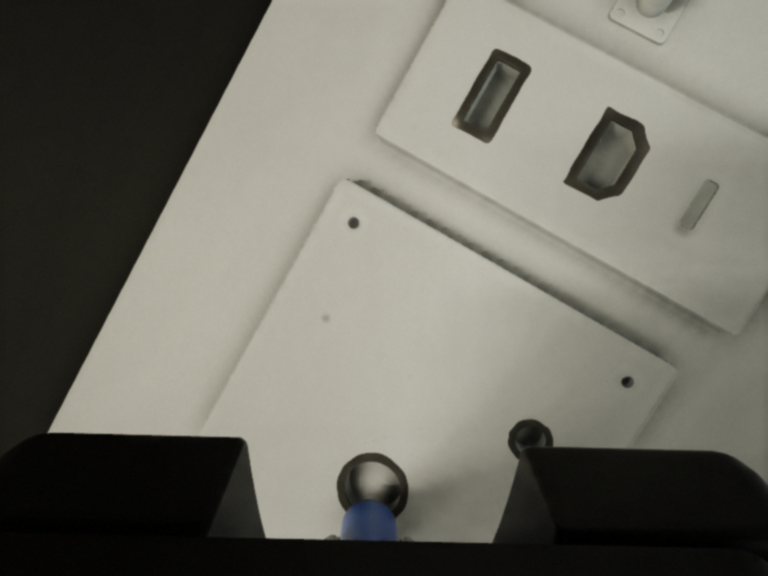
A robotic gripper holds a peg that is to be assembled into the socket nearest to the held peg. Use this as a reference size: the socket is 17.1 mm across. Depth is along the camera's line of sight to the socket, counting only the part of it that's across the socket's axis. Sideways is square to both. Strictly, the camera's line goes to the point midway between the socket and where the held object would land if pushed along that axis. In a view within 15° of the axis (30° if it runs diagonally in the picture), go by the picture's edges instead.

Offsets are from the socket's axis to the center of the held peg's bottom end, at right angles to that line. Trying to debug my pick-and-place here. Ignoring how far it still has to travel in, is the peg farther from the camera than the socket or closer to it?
Farther
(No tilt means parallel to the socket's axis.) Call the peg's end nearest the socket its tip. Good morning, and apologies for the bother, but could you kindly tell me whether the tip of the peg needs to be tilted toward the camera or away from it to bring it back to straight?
Toward
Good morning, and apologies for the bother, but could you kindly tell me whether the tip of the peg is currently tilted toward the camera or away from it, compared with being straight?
Away
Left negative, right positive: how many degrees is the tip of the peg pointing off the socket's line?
-6°
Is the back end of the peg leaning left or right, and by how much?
Right, 6°
